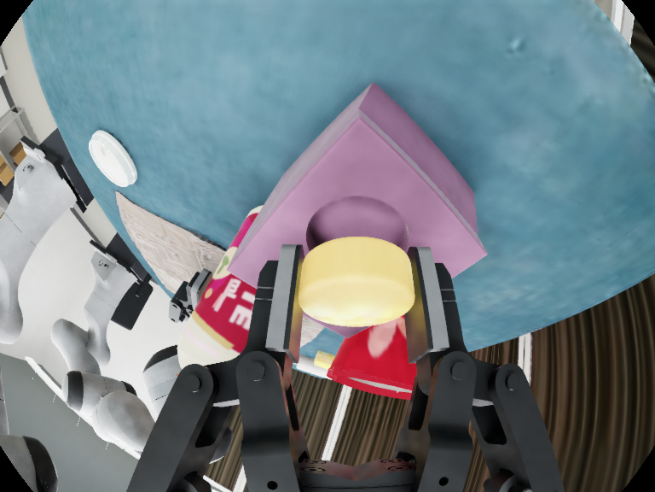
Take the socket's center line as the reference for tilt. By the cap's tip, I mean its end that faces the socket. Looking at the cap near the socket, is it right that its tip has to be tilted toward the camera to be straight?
No

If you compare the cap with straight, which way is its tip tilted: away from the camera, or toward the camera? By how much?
Toward the camera, 14.3 degrees

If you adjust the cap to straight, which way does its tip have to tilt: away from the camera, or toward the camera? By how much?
Away from the camera, 14.3 degrees

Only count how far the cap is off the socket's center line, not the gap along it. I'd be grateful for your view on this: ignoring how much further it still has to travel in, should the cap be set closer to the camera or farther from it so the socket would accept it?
farther
